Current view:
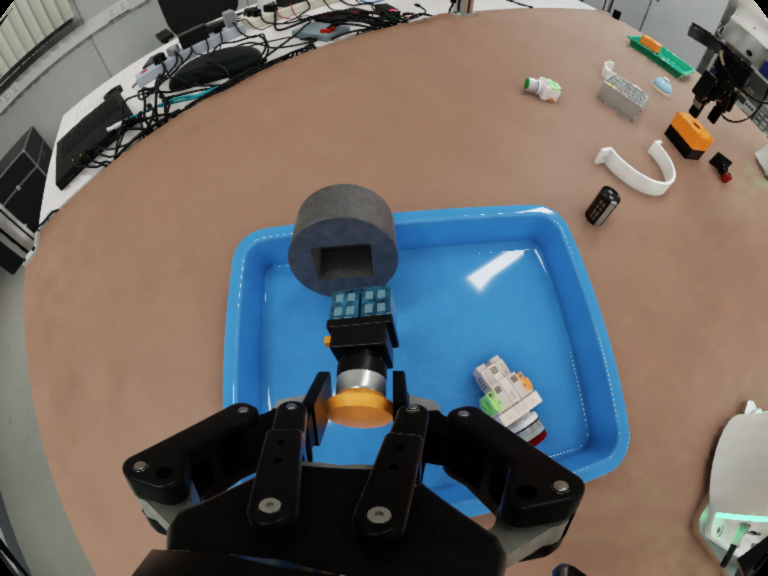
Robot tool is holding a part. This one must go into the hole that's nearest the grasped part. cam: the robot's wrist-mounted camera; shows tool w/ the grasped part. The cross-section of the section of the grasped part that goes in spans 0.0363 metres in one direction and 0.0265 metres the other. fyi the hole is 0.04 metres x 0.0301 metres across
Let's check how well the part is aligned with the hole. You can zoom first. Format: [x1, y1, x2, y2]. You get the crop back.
[220, 200, 540, 520]
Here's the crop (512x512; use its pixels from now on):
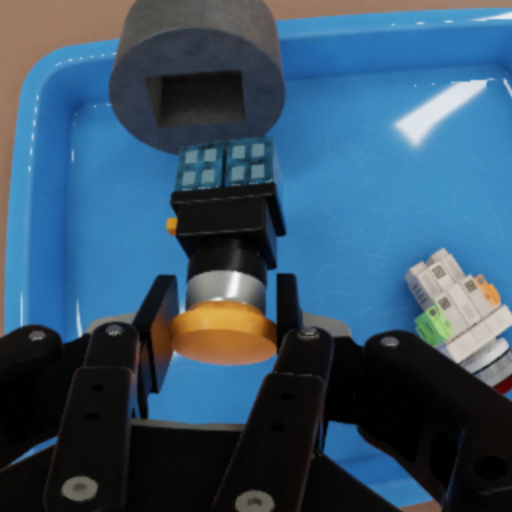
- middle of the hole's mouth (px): (196,100)
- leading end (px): (233,153)
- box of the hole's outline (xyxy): [143, 69, 245, 128]
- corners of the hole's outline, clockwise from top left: (143,77), (240,69), (245,121), (157,128)
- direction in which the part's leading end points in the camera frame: [0.01, -0.74, 0.67]
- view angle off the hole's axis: 43°
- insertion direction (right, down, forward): [-0.06, -0.74, 0.67]
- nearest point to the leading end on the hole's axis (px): (194,153)
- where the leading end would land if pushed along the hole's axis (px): (232,100)
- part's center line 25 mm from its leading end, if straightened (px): (235,206)
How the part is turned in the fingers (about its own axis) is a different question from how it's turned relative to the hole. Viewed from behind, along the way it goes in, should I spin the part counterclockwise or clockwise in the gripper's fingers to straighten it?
clockwise
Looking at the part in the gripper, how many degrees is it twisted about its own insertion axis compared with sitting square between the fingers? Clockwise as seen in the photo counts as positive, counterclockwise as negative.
-9°
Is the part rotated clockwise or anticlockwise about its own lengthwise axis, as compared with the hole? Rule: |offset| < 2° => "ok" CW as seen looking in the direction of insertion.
anticlockwise
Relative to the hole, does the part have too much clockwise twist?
No.
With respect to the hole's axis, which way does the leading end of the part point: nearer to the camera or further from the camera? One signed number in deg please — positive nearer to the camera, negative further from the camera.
0
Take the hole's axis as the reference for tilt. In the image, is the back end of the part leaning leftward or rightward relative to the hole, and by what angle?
Leftward, 4°
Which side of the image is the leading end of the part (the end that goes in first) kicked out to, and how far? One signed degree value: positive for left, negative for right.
-4°
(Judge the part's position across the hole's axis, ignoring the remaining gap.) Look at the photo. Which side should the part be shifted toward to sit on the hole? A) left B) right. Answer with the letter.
A
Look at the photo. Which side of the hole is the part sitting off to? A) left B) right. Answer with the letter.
B
